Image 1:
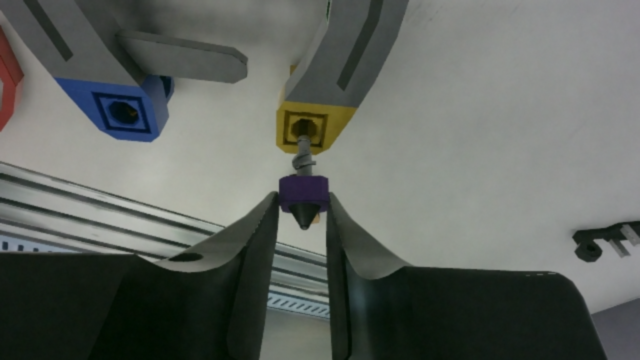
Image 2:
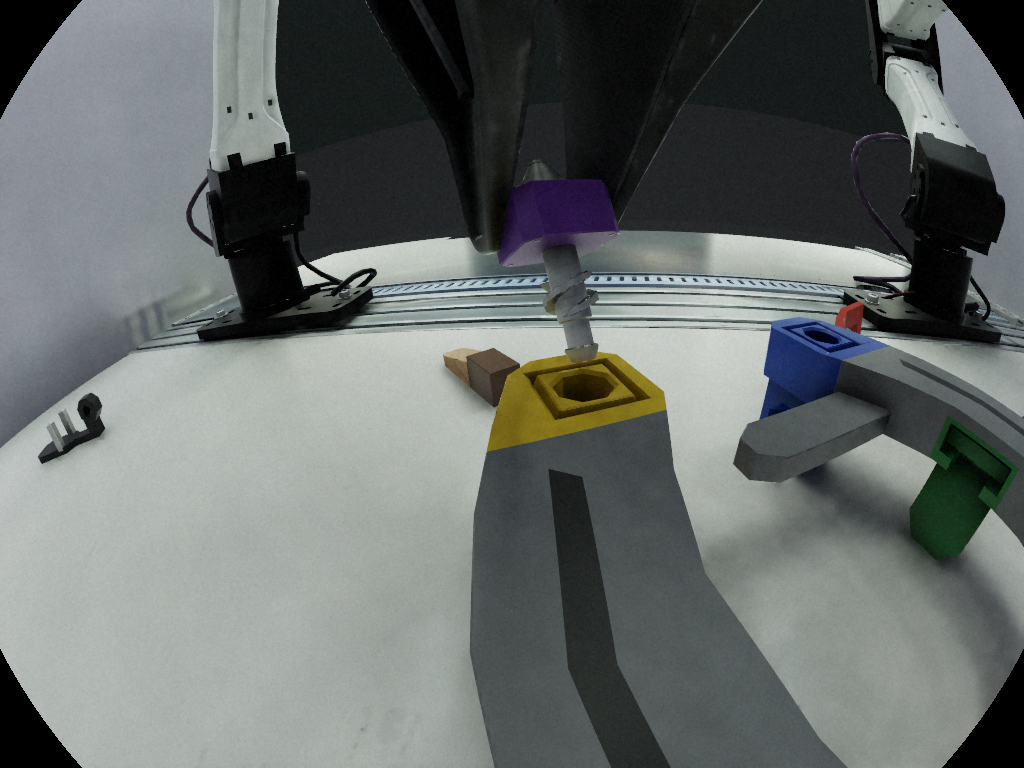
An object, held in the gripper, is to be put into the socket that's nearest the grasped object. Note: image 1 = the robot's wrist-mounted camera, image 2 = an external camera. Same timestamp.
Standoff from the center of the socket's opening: 0.0051 m
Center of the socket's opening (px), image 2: (583, 384)
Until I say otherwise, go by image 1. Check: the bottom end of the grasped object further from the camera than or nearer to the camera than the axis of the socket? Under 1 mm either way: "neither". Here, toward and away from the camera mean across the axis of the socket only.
neither
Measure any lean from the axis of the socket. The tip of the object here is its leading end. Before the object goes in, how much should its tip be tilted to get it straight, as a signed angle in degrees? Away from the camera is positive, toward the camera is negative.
+24°
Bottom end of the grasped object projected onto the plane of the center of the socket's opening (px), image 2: (584, 383)
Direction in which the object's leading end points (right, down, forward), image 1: [-0.02, -0.94, 0.34]
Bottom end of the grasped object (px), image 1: (304, 137)
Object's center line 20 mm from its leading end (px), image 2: (562, 264)
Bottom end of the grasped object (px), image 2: (584, 360)
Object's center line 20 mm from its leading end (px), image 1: (304, 177)
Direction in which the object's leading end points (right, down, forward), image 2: [0.22, 0.97, 0.07]
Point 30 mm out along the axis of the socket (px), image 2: (580, 235)
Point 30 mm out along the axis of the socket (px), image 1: (305, 174)
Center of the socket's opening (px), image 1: (304, 130)
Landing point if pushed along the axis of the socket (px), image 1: (304, 130)
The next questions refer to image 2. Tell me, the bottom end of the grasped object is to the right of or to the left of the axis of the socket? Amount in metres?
0.0001 m right
